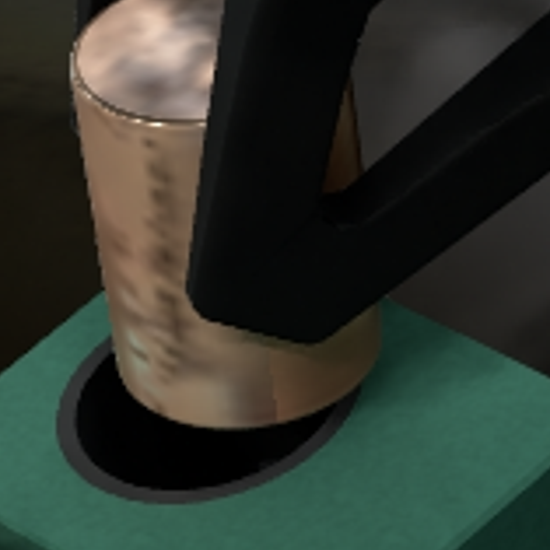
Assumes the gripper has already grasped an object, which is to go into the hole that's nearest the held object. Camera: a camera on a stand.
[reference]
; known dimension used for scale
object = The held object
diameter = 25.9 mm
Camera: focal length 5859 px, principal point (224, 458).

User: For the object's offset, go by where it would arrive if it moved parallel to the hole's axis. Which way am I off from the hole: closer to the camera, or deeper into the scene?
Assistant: Deeper into the scene.

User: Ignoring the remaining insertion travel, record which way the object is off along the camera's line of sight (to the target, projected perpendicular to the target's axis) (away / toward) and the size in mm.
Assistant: Away, 1 mm

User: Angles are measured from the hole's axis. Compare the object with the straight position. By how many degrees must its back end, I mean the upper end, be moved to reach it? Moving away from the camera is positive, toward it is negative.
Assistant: -2.7°

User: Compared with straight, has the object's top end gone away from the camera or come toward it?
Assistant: Away

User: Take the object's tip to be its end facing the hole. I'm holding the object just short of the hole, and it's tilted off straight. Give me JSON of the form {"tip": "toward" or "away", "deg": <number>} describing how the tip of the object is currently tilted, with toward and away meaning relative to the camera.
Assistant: {"tip": "toward", "deg": 2.7}

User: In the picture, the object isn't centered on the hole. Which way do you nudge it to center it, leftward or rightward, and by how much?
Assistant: Leftward, 5 mm

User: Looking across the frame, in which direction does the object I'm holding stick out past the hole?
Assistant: To the right.

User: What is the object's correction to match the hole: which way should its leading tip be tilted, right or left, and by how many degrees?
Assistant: Right, 7.6 degrees

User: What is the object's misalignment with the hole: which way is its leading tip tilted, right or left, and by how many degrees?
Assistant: Left, 7.6 degrees
